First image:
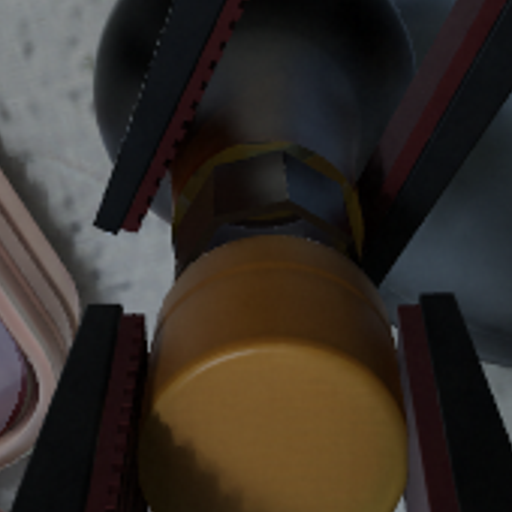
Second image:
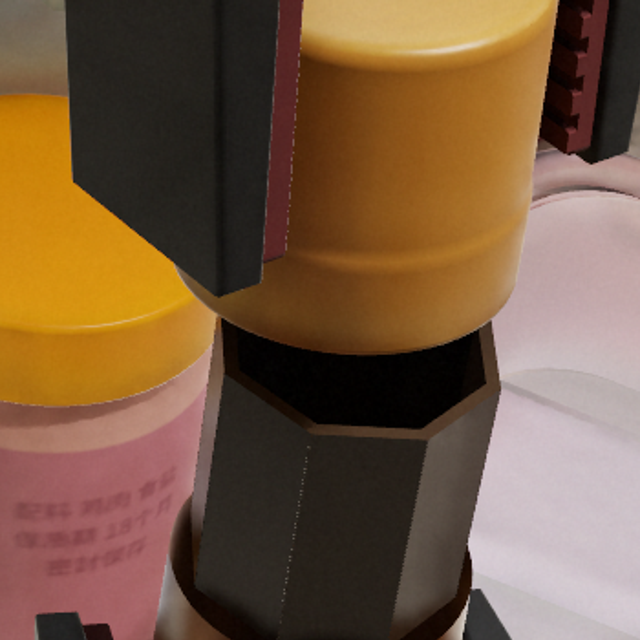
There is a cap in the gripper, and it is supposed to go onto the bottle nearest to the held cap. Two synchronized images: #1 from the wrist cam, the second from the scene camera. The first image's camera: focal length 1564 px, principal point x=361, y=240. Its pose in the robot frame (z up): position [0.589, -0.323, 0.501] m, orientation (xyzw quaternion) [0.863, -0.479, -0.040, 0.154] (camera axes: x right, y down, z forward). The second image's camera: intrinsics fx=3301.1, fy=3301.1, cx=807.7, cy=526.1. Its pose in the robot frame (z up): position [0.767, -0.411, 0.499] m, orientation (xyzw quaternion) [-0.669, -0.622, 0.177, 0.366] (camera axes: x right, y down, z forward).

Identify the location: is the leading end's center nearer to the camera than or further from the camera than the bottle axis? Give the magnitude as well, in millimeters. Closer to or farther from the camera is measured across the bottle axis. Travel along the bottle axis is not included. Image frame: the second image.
3 mm further
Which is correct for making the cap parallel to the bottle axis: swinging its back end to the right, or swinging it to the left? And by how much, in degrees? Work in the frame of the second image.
3° right
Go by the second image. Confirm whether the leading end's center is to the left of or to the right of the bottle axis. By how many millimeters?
3 mm left
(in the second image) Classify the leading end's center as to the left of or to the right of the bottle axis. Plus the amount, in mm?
3 mm left
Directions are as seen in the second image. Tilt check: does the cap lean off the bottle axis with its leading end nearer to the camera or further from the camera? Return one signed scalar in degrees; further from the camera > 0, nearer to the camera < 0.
-6
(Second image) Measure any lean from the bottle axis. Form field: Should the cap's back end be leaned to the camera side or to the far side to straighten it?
The back end should be leaned 6° to the camera side.
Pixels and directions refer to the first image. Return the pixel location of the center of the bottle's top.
x=272, y=295
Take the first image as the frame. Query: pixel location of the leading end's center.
x=273, y=341
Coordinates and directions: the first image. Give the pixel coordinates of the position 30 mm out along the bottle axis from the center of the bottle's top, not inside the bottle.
x=278, y=376
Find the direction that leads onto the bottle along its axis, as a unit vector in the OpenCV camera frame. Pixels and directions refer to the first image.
[-0.08, -0.30, 0.95]
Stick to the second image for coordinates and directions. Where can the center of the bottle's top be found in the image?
x=360, y=340
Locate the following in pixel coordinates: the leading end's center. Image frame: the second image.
x=345, y=256
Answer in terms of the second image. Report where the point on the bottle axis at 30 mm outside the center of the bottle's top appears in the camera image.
x=402, y=91
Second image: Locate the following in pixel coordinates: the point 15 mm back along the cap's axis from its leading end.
x=357, y=121
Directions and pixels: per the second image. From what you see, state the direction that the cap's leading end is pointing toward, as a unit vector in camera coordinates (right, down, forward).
[-0.16, 0.78, 0.60]
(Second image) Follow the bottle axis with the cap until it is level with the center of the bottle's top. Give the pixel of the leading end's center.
x=335, y=315
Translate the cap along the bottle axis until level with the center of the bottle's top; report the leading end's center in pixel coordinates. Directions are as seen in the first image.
x=272, y=322
